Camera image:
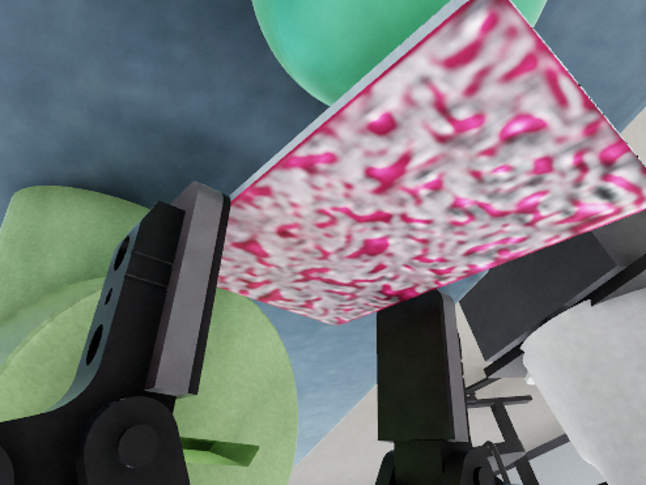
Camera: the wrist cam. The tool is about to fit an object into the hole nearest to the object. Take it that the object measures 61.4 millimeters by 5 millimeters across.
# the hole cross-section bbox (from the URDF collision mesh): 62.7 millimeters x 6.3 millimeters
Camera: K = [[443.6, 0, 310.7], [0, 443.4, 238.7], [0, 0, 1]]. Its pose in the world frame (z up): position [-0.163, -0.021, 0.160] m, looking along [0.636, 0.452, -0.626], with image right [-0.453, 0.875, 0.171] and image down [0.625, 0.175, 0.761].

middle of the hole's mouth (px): (172, 448)
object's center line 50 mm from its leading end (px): (397, 220)
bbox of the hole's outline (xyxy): [48, 426, 259, 465]
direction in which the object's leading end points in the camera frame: [-0.64, 0.39, 0.66]
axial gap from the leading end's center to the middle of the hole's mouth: 20.5 mm
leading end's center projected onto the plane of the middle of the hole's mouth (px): (217, 296)
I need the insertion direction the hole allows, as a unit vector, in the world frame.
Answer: [0.83, -0.30, -0.47]
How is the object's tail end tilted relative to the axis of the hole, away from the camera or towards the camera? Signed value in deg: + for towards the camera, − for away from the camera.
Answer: 8
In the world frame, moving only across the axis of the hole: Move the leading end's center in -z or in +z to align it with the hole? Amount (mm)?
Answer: +z, 38.6 mm
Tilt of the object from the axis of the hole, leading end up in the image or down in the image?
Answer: down
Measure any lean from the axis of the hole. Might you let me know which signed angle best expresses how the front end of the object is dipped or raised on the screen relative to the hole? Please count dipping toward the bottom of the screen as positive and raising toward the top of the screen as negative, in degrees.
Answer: +15°
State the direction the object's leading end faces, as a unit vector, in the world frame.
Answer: [0.95, -0.19, -0.23]
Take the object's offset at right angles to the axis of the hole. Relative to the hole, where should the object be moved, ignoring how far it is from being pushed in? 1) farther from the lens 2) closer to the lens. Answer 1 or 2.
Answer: 2
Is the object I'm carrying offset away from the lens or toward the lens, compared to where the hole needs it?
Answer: It's offset away from the lens.
